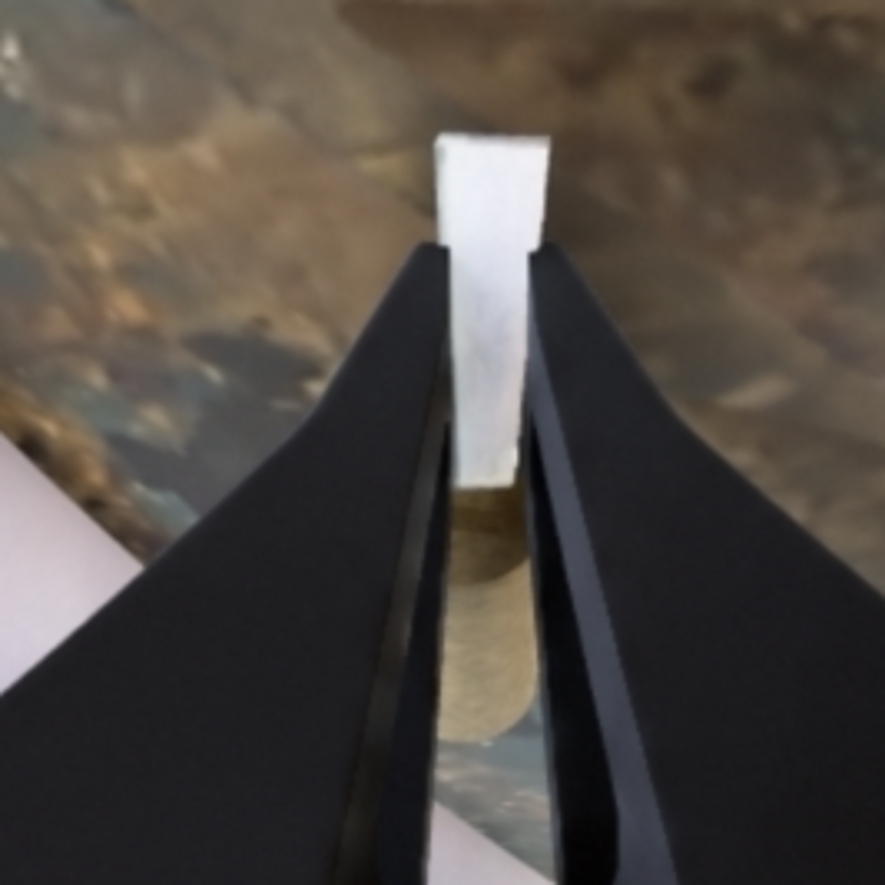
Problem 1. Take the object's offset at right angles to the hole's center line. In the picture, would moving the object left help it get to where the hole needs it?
Yes

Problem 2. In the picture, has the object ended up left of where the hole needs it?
No

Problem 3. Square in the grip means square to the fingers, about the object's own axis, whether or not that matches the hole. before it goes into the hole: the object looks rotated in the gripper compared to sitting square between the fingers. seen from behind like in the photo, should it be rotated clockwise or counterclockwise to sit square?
counterclockwise

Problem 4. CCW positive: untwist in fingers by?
+9°

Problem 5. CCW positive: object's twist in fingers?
-9°

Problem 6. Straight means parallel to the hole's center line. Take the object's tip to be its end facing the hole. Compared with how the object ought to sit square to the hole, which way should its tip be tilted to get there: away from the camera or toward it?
Away from the camera
